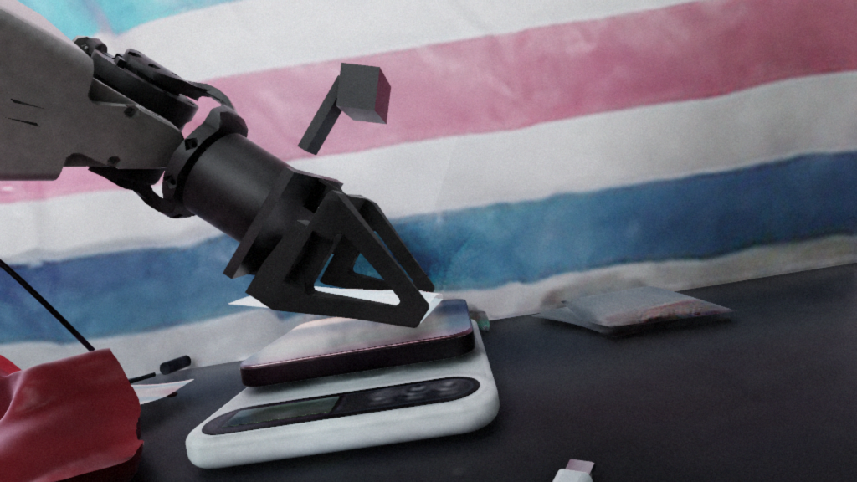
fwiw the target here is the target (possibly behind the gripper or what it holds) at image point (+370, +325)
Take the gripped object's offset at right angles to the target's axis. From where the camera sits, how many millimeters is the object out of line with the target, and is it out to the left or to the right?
10.9 mm, to the left

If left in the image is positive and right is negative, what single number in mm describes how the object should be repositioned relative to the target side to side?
-10.9 mm

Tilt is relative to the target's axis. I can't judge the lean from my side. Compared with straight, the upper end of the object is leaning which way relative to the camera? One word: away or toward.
toward

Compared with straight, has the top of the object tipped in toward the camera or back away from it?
It has tipped 5 degrees in toward the camera.

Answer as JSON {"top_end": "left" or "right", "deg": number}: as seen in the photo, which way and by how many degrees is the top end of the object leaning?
{"top_end": "right", "deg": 13}

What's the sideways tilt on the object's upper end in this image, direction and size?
Right, 13°
